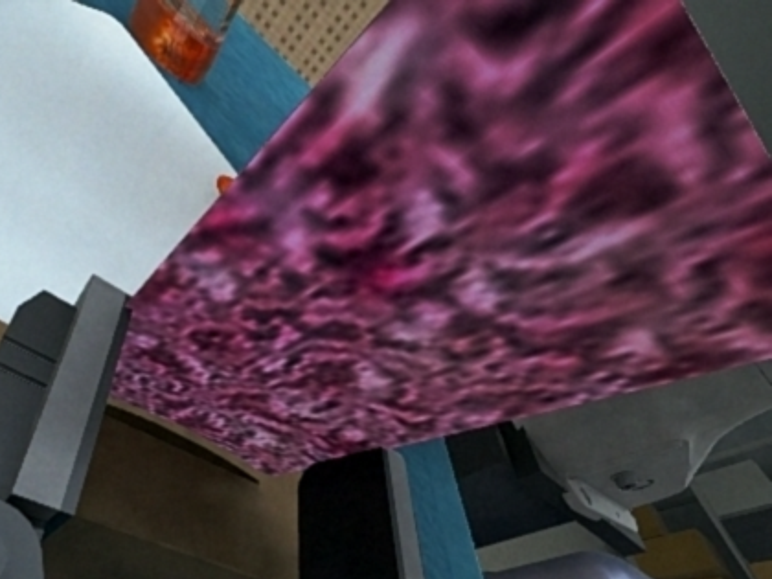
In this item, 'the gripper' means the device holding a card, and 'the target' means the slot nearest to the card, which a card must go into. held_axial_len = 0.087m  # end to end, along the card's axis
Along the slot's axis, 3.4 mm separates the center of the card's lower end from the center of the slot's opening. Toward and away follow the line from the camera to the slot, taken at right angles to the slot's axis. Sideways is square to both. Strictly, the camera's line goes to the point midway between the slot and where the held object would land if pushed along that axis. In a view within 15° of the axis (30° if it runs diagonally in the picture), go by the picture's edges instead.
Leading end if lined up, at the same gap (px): (175, 428)
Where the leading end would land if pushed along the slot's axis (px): (168, 435)
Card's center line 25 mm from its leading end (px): (241, 397)
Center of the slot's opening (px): (167, 435)
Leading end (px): (176, 428)

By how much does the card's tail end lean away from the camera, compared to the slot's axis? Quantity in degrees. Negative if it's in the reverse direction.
-15

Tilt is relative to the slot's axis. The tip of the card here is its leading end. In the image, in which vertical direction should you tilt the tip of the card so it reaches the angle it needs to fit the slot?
Down
